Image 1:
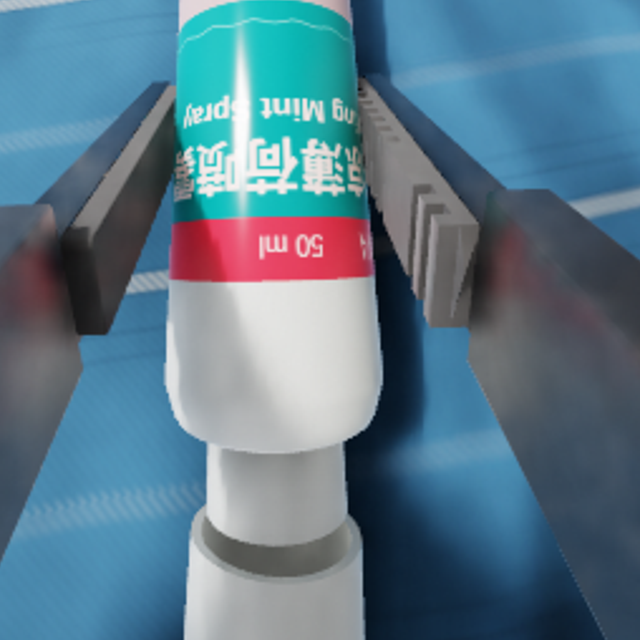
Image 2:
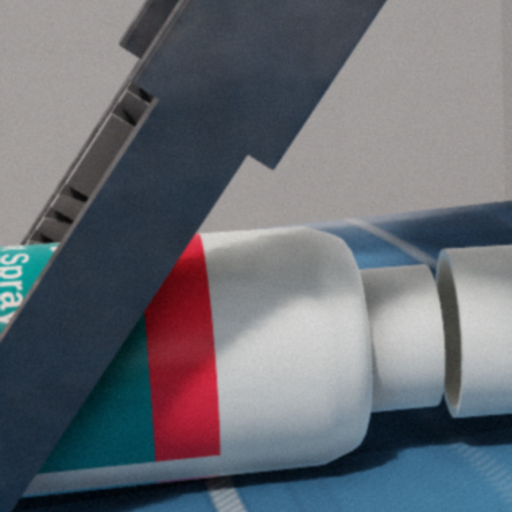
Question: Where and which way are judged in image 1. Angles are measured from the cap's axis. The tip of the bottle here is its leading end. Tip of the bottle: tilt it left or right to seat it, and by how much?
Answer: Left by 3°
